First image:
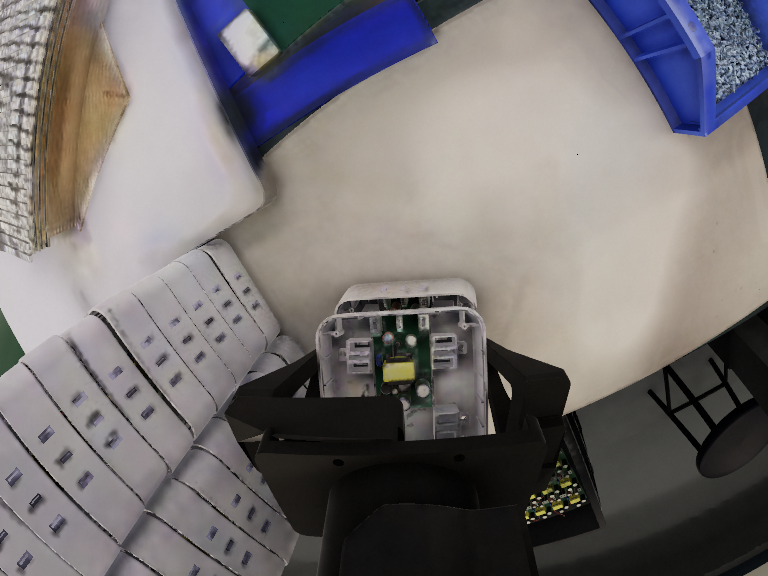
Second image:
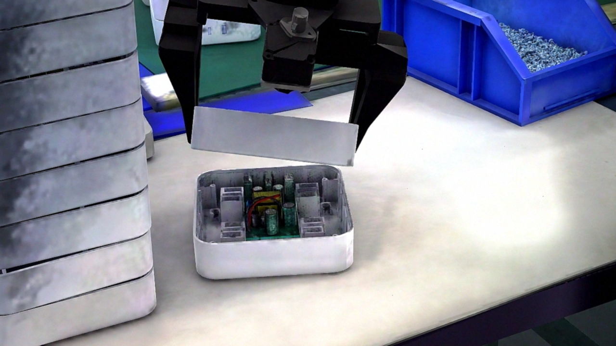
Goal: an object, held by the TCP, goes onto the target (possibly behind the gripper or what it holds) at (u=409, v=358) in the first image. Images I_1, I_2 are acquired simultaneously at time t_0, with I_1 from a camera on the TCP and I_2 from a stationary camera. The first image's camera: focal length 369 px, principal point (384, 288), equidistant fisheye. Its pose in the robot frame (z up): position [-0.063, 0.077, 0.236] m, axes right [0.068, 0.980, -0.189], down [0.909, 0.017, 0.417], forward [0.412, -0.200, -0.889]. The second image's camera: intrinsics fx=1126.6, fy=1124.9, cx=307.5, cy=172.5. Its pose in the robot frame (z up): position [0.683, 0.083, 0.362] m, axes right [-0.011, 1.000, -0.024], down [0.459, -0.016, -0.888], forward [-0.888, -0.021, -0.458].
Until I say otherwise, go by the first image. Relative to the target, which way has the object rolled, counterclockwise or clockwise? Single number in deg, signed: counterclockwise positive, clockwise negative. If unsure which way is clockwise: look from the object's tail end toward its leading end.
-2
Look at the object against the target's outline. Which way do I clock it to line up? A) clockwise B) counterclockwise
B
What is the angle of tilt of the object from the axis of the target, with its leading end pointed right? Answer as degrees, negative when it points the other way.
-2
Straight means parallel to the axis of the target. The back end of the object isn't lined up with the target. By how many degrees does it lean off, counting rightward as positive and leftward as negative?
+2°
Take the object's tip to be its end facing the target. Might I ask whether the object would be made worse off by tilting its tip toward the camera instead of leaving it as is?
No
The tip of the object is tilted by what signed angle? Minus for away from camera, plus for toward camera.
-27°
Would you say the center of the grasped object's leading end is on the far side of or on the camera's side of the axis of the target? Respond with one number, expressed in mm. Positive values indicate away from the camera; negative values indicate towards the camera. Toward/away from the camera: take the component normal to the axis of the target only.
-0.4
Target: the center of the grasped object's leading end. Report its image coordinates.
(404, 385)
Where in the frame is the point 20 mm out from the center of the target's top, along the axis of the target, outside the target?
(405, 376)
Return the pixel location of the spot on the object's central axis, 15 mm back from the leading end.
(403, 392)
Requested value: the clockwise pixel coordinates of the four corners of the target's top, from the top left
(329, 299), (477, 290), (479, 407), (356, 408)
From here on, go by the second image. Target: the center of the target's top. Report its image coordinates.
(270, 201)
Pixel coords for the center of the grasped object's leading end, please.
(270, 157)
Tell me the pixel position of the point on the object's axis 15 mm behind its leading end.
(273, 132)
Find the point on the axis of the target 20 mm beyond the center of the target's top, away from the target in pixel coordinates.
(269, 172)
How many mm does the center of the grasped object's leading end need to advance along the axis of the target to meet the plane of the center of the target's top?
29.9 mm
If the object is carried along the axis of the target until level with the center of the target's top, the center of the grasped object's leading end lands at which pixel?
(272, 201)
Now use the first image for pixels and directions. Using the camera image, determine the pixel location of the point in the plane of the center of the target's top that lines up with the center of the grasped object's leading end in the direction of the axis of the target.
(410, 357)
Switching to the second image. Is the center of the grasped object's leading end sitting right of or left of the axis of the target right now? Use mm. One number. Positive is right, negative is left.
0.9
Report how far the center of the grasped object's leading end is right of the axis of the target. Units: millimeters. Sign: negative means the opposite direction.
0.9
